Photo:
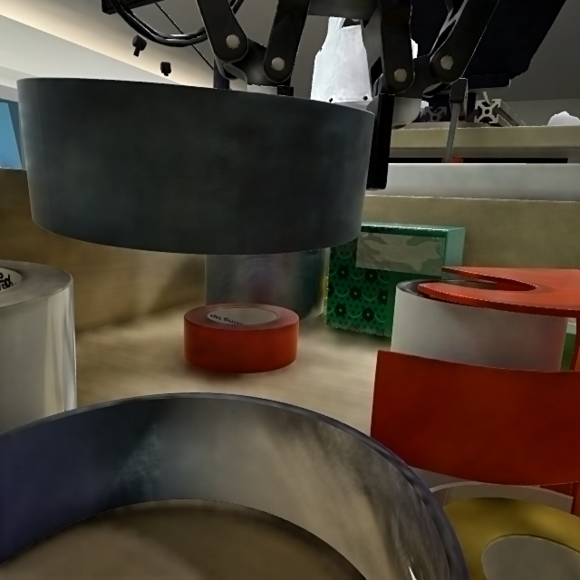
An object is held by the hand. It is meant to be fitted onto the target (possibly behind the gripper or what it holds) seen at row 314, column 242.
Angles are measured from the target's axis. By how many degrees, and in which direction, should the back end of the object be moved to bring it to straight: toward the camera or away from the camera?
8°, away from the camera

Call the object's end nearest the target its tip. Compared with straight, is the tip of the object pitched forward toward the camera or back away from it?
The tip is pitched back away from the camera.

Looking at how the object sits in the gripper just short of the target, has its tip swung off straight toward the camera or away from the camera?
Its tip has swung 8° away from the camera.

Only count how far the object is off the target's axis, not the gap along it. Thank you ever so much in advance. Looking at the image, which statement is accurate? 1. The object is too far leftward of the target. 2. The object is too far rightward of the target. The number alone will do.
1

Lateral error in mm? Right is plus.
-16.7 mm

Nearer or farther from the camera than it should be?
farther
